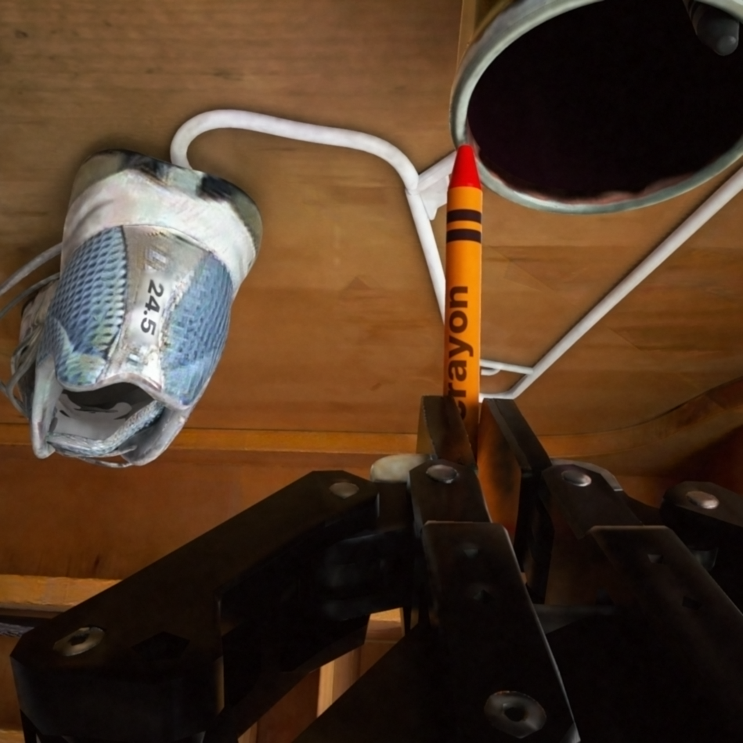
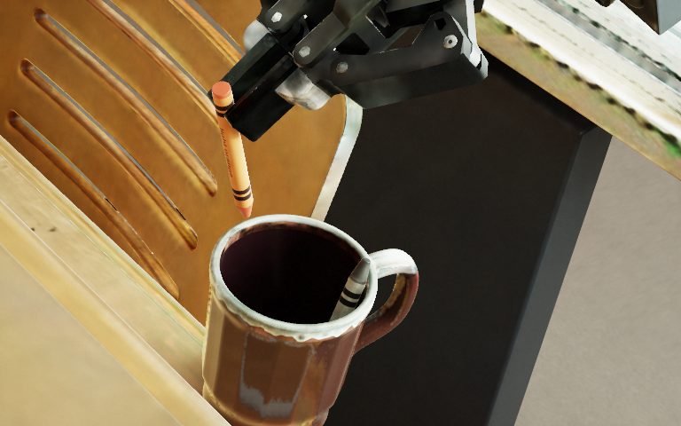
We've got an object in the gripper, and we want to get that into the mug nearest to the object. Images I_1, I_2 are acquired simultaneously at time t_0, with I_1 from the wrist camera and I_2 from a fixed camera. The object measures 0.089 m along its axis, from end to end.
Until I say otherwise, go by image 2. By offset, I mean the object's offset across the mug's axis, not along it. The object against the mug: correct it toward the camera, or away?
toward the camera
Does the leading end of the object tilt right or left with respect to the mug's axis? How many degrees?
Right, 13°
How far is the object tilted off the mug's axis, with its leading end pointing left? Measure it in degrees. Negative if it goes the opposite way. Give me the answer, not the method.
-13
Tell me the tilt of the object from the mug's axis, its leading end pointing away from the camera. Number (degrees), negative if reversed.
15
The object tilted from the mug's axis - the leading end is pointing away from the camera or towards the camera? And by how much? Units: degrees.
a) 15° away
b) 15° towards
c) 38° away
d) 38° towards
a
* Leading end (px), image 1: (465, 146)
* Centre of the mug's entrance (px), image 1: (609, 120)
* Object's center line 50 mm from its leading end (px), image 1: (461, 357)
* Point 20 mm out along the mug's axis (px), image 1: (615, 190)
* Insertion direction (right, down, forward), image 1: [0.06, -0.91, 0.42]
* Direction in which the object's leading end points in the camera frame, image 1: [0.03, -0.99, 0.10]
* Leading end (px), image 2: (246, 215)
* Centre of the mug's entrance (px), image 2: (295, 268)
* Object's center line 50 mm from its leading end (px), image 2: (232, 146)
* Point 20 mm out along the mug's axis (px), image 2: (302, 235)
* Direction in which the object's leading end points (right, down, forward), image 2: [0.08, 0.58, 0.81]
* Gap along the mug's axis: 6 mm
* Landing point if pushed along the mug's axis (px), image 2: (244, 226)
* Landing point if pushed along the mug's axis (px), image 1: (465, 125)
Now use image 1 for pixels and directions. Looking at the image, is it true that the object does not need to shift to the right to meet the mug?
No
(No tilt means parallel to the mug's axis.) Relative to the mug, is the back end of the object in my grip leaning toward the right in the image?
No
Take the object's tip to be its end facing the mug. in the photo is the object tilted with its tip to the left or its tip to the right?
right
